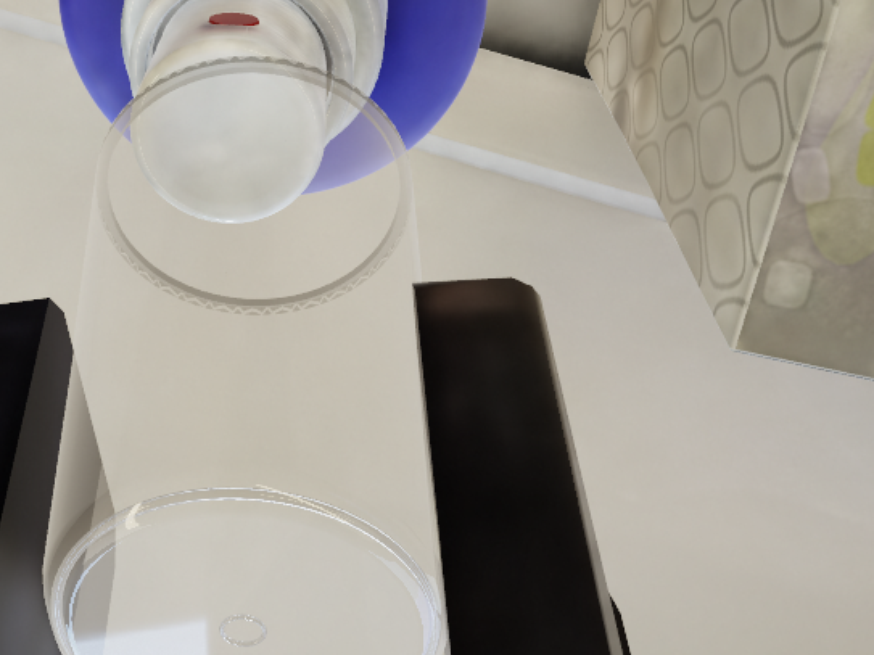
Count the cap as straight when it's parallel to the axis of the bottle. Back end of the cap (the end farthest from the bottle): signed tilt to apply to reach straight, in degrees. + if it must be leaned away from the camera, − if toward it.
-15.9°
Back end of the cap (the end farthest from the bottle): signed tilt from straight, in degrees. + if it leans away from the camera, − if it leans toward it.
15.9°
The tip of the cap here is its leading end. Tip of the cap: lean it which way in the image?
Right
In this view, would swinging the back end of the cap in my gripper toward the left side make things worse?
No
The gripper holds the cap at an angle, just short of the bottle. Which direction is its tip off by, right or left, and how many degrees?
Left, 7.8 degrees
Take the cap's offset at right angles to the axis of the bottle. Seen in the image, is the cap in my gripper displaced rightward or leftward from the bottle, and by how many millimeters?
Rightward, 3 mm
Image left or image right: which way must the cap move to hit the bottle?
Image left
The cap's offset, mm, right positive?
3 mm
